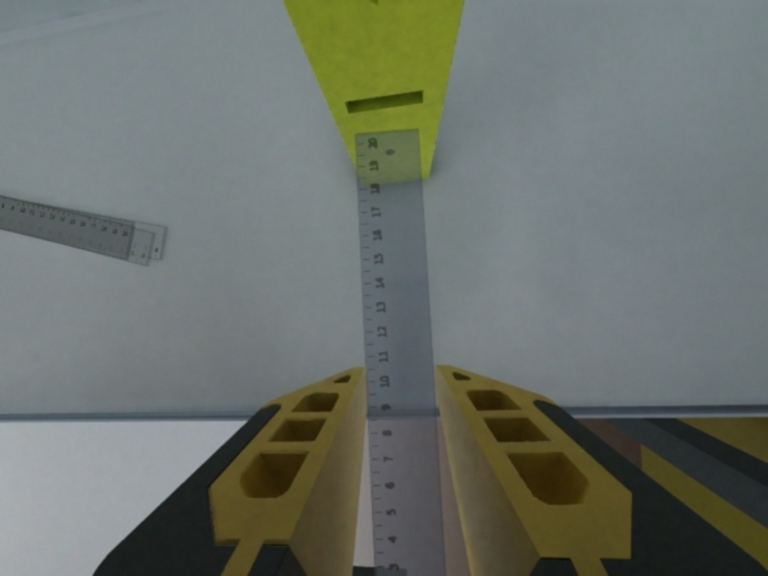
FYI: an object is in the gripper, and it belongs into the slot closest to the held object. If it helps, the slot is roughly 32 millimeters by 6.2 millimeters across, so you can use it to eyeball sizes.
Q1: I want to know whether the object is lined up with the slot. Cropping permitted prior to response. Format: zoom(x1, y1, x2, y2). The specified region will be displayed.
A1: zoom(240, 30, 570, 360)
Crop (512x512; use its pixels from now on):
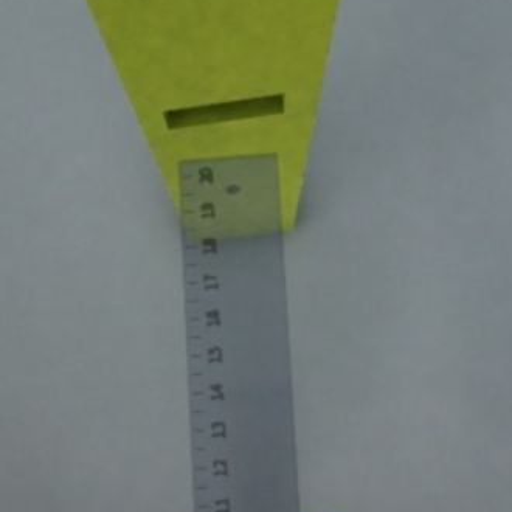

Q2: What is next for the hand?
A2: Tilt the object's rear end 3° to the far side, pivoting on its leading end. Turn it 3° counterclockwise, as seen from its rear end. Move the object 5 mm to the near side. Then slide it straight in.
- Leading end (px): x=227, y=158
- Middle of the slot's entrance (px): x=224, y=112
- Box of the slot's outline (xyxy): [162, 93, 285, 129]
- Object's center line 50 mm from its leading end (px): x=237, y=335
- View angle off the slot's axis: 50°
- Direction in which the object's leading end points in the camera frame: [-0.05, -1.00, 0.06]
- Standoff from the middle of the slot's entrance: 9 mm
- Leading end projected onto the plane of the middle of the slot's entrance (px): x=225, y=125
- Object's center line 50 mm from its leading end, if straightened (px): x=238, y=337
